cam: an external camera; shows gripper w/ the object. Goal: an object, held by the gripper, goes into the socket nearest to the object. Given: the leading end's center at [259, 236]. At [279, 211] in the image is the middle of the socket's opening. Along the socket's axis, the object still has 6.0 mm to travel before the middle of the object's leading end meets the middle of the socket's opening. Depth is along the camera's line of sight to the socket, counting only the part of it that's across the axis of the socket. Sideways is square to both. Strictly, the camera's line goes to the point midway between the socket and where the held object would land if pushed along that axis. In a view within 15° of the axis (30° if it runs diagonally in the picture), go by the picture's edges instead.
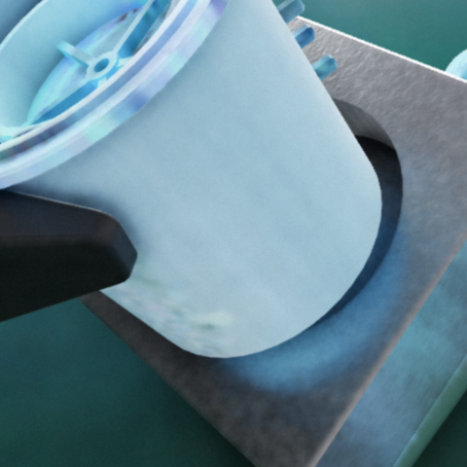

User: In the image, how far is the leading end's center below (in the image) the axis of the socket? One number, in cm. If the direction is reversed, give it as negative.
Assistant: 0.63

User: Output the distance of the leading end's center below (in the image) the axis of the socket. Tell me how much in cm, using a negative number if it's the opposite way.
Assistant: 0.63

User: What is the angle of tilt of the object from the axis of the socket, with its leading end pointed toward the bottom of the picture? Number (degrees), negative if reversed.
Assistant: 9

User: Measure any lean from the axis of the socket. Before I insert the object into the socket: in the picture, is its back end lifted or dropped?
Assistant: Lifted

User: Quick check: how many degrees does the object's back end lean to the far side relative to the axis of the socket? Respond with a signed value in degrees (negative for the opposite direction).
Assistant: 6

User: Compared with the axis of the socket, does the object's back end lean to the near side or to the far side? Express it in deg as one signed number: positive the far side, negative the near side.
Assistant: 6

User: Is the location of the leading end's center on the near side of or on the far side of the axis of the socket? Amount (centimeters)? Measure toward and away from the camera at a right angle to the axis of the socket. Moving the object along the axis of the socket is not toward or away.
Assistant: 0.48 cm to the near side

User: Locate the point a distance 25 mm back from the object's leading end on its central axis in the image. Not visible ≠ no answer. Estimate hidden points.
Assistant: [183, 154]

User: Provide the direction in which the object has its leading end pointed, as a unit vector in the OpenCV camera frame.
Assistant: [0.39, 0.52, 0.76]

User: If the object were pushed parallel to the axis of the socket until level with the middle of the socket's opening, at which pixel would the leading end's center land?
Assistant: [275, 247]

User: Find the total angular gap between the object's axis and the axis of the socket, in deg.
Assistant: 11
